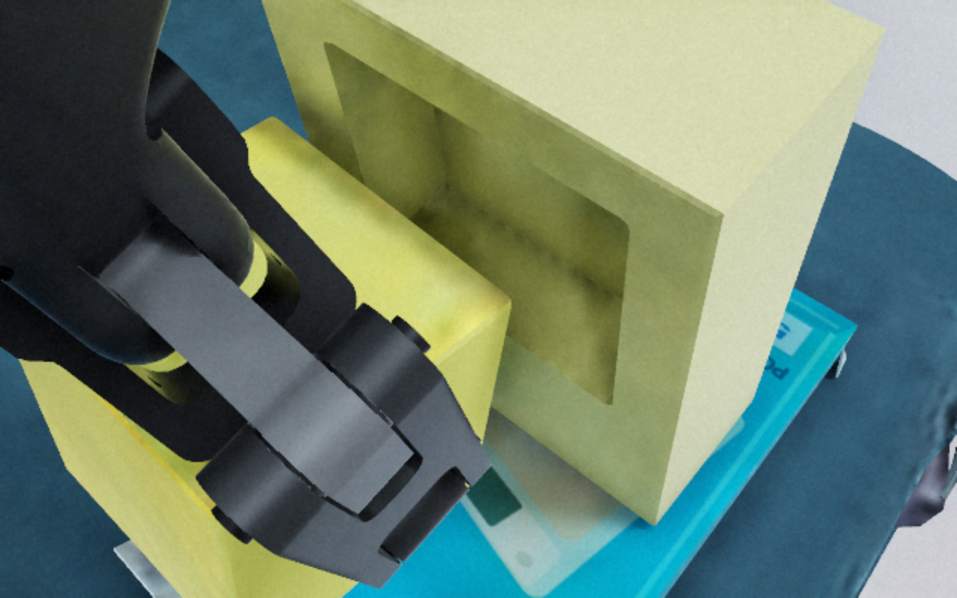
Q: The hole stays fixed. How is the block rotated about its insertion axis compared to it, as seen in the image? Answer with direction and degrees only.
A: clockwise 2 degrees
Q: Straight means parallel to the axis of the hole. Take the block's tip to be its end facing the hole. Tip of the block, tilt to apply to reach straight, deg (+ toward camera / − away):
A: 10°
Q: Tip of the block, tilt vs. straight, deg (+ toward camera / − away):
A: -10°
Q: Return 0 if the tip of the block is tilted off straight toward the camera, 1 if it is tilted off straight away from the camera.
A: 1
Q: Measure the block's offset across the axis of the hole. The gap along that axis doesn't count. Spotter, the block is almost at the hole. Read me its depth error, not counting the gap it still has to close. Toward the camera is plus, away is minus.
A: -31.3 mm
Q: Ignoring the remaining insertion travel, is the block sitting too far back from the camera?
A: Yes.
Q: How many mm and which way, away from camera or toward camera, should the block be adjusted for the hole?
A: 31.3 mm toward the camera.
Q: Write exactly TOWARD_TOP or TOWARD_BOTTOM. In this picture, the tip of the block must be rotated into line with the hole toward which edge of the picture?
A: TOWARD_TOP
